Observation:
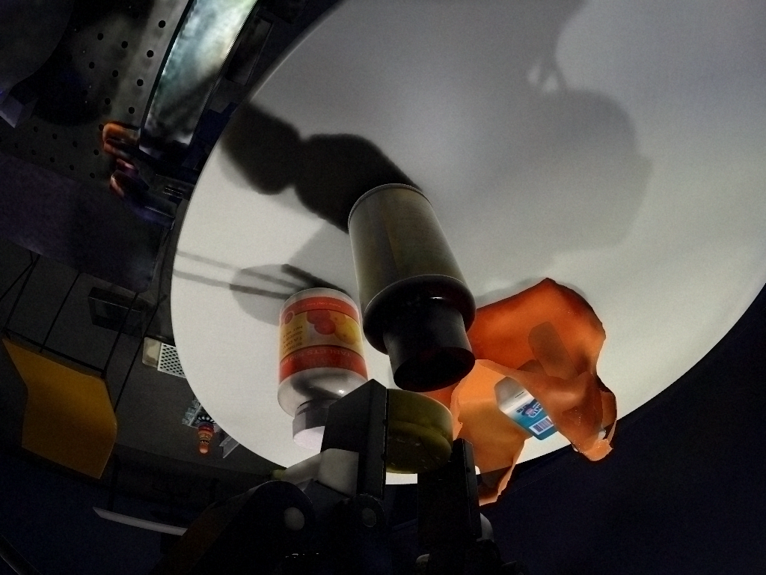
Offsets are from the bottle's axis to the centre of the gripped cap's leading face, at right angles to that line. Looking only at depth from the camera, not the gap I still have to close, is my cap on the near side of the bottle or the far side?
It's on the near side.
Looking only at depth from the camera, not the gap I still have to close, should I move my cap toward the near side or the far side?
Toward the far side.
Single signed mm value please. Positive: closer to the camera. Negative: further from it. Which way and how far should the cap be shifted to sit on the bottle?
-3.5
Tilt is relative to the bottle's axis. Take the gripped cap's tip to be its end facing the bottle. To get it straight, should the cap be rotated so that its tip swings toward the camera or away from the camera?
Toward the camera
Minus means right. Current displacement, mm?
17.8 mm
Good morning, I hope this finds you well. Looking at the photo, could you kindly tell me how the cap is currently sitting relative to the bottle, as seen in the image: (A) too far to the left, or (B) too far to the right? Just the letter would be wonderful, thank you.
A
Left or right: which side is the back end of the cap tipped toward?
Left
